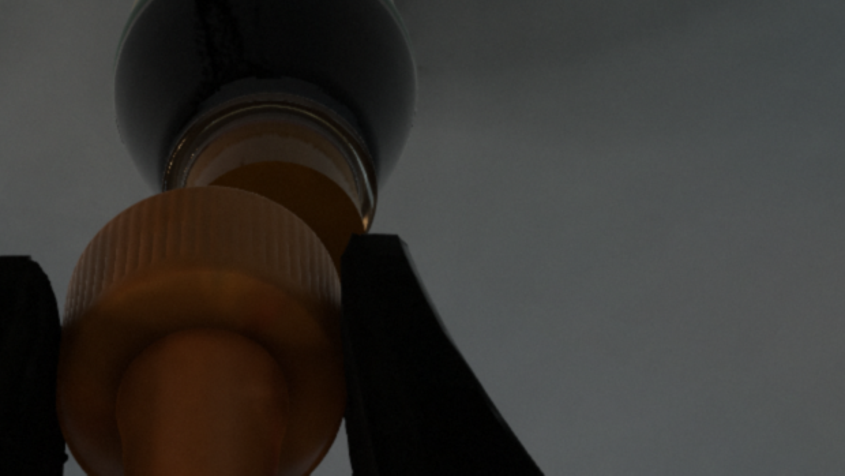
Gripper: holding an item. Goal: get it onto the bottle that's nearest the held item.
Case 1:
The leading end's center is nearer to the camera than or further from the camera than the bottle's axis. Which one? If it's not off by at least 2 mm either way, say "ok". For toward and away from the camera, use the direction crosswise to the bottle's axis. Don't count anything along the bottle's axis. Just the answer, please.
Nearer
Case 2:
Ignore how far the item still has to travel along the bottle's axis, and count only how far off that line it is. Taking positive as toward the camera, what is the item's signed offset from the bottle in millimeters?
+3 mm
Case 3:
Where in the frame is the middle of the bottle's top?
[272, 249]
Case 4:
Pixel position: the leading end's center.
[205, 309]
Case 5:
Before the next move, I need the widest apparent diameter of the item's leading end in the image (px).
275
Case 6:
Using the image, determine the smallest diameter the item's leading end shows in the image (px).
245
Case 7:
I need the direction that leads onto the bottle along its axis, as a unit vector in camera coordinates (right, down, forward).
[-0.11, -0.30, 0.95]
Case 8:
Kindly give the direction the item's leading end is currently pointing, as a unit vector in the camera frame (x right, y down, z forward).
[-0.12, -0.30, 0.95]
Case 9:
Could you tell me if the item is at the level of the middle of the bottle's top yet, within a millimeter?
No
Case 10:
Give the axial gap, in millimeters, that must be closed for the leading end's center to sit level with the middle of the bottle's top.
24 mm
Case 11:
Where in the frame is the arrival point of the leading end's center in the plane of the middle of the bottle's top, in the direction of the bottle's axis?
[211, 227]
